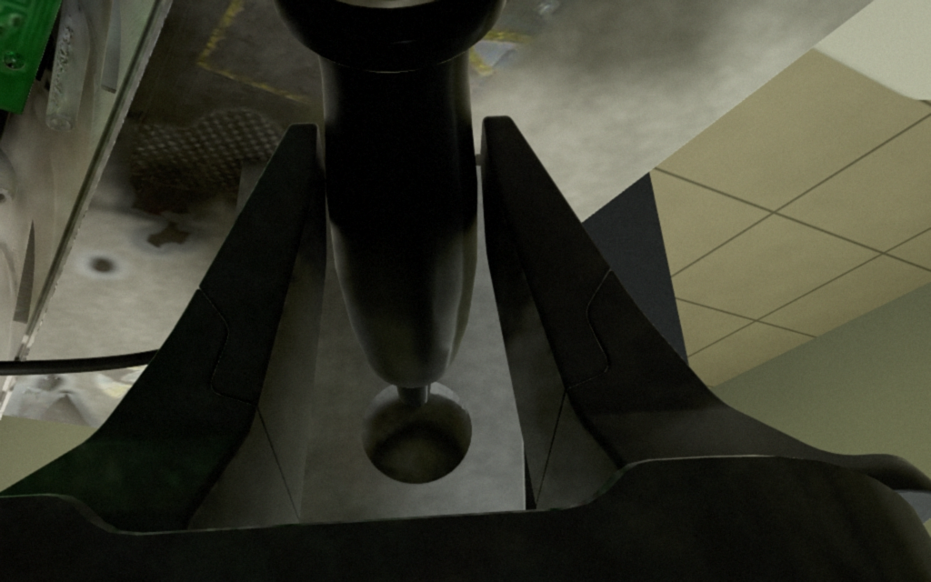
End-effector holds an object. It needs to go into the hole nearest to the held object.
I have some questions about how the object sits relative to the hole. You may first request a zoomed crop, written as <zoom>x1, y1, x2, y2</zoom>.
<zoom>330, 190, 650, 510</zoom>
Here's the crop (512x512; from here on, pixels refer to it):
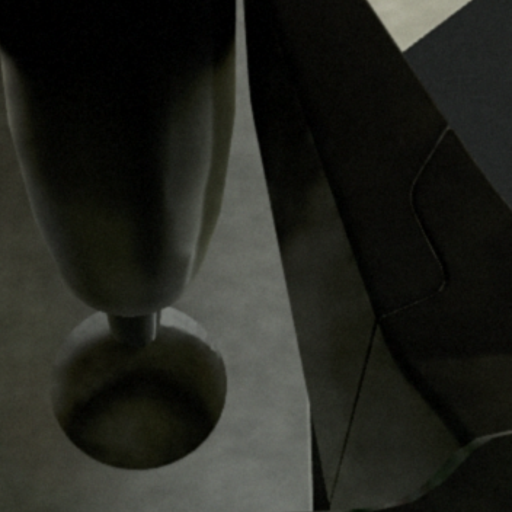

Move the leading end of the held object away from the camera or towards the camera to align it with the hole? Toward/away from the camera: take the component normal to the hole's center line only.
towards

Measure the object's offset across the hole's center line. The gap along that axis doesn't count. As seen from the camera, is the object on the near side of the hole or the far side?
far

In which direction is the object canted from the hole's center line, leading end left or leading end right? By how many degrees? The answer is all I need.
0°

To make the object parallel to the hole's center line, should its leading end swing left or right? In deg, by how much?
0°
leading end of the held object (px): (134,324)
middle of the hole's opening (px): (138,383)
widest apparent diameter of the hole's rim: 177 px
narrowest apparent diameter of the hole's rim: 167 px
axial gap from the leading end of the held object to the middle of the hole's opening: 18.6 mm
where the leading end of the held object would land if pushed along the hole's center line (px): (136,370)
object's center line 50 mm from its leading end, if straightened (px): (128,155)
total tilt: 0°
